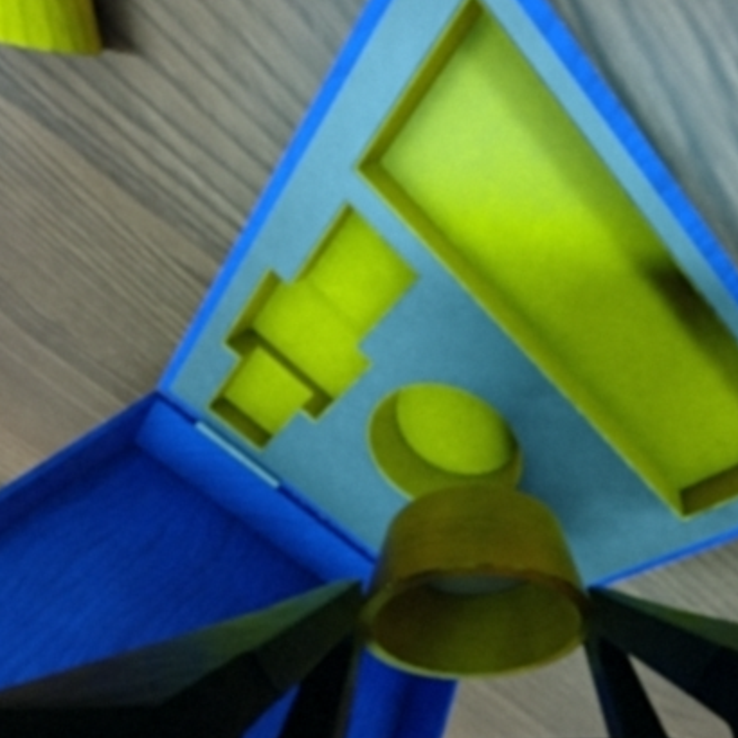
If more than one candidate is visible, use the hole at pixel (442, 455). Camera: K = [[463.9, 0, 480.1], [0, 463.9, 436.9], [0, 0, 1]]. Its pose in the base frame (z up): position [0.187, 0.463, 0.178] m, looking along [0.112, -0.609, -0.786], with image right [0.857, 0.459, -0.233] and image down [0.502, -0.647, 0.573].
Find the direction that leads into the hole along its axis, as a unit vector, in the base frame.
[0.00, 0.00, -1.00]
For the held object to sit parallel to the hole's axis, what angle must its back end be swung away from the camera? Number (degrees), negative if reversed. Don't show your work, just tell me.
-1
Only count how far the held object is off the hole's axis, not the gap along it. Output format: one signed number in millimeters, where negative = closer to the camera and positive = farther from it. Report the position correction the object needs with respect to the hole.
9.2
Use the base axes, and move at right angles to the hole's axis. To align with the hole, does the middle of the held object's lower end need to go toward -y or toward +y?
-y
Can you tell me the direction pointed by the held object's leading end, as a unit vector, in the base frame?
[-0.28, -0.04, -0.96]
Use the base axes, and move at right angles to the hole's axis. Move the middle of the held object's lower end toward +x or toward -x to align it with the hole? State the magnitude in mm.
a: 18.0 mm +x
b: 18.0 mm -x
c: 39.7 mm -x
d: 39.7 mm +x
b
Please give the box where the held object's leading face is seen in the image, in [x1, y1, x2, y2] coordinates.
[384, 482, 562, 589]
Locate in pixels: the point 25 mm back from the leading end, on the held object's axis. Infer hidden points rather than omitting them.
(476, 627)
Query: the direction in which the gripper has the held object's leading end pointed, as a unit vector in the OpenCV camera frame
[-0.03, -0.67, 0.75]
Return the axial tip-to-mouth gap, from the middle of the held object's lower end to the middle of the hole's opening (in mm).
39.7 mm
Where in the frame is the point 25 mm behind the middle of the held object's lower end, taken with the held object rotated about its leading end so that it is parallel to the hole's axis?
(448, 619)
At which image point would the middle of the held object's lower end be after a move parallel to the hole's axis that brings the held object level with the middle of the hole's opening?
(501, 458)
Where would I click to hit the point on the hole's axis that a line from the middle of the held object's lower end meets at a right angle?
(403, 535)
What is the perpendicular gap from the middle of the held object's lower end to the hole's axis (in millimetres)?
22.0 mm
